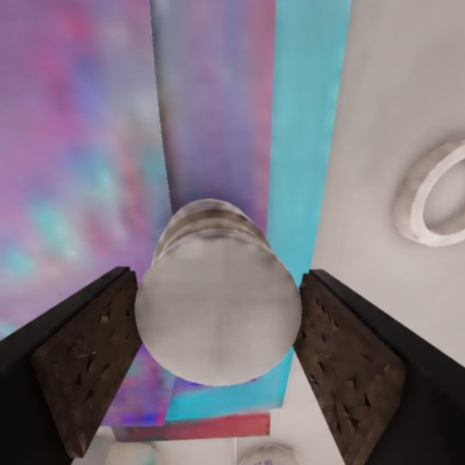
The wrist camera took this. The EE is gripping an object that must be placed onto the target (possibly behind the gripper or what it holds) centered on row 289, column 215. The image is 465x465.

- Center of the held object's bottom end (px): (217, 302)
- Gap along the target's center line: 0.0067 m
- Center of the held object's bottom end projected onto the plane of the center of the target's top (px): (216, 294)
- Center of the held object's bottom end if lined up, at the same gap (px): (217, 297)
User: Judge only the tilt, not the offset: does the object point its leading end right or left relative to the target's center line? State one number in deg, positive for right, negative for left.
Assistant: 4
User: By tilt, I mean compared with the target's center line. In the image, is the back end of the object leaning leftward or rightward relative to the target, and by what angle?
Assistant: Leftward, 4°
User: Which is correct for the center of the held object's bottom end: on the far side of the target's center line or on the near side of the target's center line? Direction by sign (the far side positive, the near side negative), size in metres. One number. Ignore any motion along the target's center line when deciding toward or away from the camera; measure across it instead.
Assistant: 0.0022
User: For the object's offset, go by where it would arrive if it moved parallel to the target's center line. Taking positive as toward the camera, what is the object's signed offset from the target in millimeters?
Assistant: -2.2 mm
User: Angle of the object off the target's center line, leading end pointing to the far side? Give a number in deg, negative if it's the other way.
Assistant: 5
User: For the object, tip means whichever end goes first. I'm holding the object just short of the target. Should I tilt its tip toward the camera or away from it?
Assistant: Toward the camera.
